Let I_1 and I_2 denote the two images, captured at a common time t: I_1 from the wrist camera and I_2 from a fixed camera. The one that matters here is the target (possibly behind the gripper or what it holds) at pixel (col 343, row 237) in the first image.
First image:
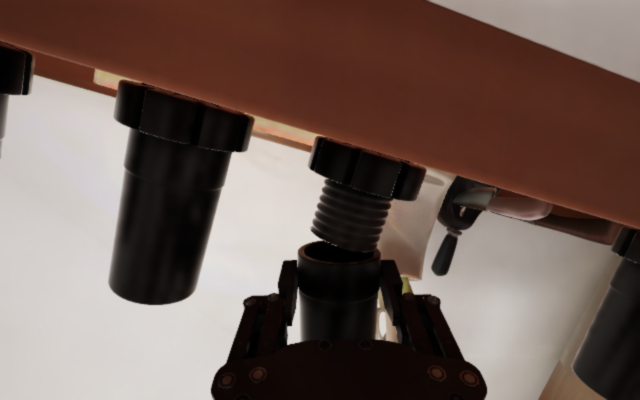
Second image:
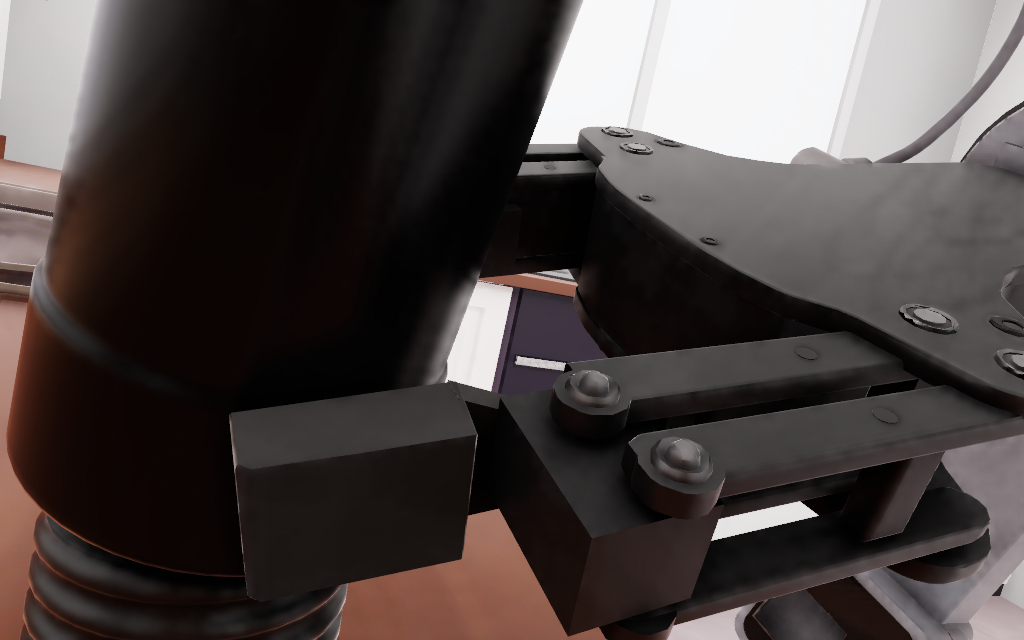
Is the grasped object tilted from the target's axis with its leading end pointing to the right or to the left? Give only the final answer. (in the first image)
left
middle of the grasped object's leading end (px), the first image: (339, 250)
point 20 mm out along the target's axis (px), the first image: (332, 271)
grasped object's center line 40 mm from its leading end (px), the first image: (337, 321)
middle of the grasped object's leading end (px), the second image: (225, 443)
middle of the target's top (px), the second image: (214, 502)
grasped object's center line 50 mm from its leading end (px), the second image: (349, 22)
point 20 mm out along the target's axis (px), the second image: (241, 342)
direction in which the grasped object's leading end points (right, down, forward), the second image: [-0.37, 0.87, 0.33]
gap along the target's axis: 8 mm
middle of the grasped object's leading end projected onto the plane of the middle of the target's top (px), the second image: (215, 502)
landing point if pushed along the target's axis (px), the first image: (343, 237)
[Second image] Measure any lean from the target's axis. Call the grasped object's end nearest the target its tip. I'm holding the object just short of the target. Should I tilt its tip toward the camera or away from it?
Toward the camera.
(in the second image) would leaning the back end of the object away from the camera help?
yes
